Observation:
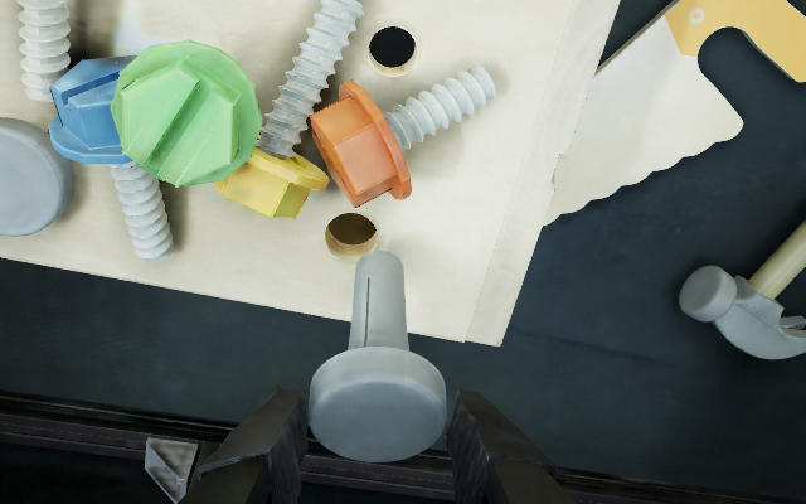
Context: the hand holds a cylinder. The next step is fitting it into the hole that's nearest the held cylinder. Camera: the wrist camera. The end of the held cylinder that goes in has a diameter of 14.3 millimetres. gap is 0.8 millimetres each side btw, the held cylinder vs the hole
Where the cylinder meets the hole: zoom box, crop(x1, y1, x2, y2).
crop(280, 150, 510, 380)
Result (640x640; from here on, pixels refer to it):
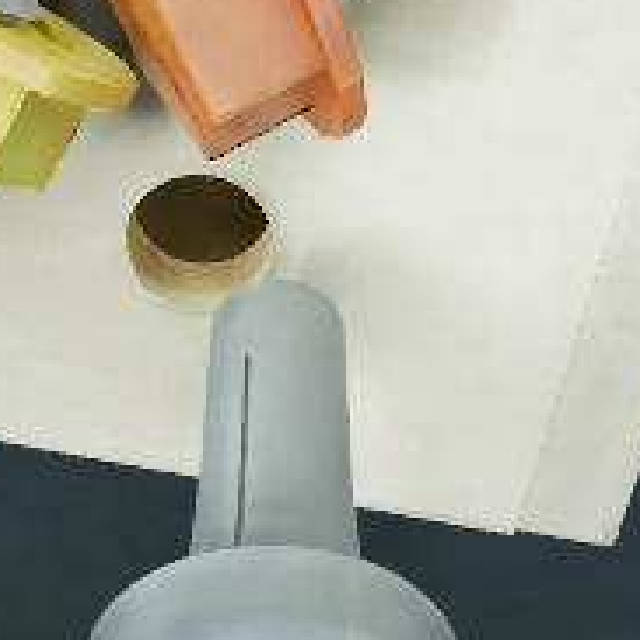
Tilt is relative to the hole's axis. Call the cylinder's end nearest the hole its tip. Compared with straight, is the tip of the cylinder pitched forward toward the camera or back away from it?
The tip is pitched forward toward the camera.
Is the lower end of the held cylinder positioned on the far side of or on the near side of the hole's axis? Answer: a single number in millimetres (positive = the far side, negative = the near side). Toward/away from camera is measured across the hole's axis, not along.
3.3
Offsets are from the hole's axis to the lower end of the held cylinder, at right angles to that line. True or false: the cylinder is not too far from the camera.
False
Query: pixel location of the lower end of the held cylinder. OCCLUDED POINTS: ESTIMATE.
(277, 329)
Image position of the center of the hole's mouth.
(199, 242)
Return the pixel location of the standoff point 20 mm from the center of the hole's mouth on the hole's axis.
(192, 326)
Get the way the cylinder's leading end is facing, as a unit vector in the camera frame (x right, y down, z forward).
[-0.02, -0.64, 0.77]
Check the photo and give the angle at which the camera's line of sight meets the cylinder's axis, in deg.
41°
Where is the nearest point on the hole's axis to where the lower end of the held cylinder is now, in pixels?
(195, 298)
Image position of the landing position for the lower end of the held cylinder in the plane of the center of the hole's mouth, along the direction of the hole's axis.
(277, 272)
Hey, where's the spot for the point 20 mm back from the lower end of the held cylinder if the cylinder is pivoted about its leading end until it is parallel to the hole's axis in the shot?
(278, 425)
